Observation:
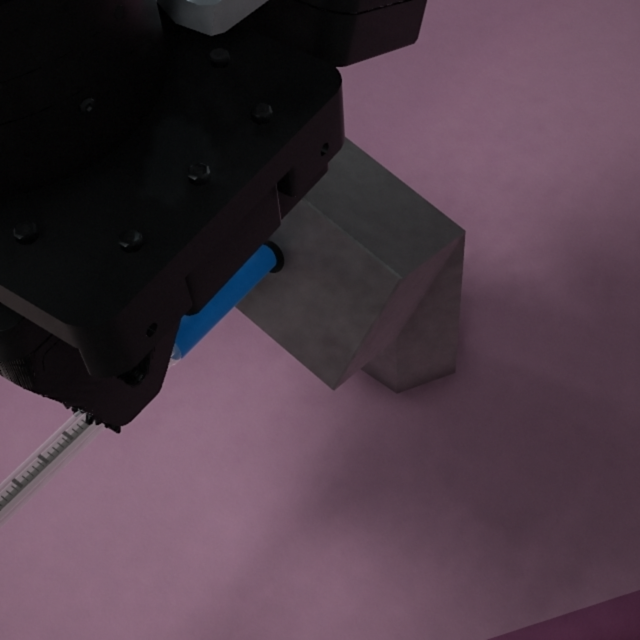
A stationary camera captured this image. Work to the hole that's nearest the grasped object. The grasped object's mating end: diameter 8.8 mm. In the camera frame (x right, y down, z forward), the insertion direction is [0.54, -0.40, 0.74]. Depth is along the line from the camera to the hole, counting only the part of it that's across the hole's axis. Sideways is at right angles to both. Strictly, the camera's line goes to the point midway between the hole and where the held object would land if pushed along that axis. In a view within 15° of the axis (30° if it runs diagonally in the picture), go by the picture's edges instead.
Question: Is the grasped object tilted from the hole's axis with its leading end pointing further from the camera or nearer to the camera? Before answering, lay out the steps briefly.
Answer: Leading end at (266, 253)
50 mm back along its center line: (144, 369)
If it were straight, that would be at (145, 327)
The difference has a component of 29.3 px further from the camera
At about 2.61 px/mm, that's 29.3 / 2.61 = 11.2 mm
Its rear end leans asin(11.2 / 50) = 13° that way, so its leading end points nearer to the camera
Final answer: nearer
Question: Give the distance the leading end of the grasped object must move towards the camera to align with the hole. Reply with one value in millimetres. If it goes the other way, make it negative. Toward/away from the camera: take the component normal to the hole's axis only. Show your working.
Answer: Leading end at (266, 253), hole at (269, 256)
Gap along the axis ≈ 1.6 mm
Pushed straight in, it lands at (270, 251)
Its miss has a component of 3.0 px nearer to the camera
Scale that way ≈ 2.67 px/mm
Offset = 3.0 / 2.67 = 1.1 mm
Final answer: -1.1
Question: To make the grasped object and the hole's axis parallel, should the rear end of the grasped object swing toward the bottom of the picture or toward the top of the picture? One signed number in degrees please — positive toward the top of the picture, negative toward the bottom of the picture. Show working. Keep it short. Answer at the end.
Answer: Leading end at (266, 253)
50 mm back along its center line: (144, 369)
If it were straight, that would be at (145, 327)
The difference has a component of 35.9 px toward the bottom of the picture
At about 4.12 px/mm, that's 35.9 / 4.12 = 8.7 mm
Its rear end leans asin(8.7 / 50) = 10° that way, so its leading end points toward the top of the picture
Final answer: 10
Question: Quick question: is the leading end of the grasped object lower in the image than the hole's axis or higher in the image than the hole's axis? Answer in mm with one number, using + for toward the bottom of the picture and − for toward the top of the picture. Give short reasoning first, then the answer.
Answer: Leading end at (266, 253), hole at (269, 256)
Gap along the axis ≈ 1.6 mm
Pushed straight in, it lands at (270, 251)
Its miss has a component of 4.2 px toward the top of the picture
Scale that way ≈ 3.65 px/mm
Offset = 4.2 / 3.65 = 1.2 mm
Final answer: -1.2
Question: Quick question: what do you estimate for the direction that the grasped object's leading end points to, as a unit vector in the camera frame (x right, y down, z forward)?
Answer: [0.58, -0.61, 0.54]
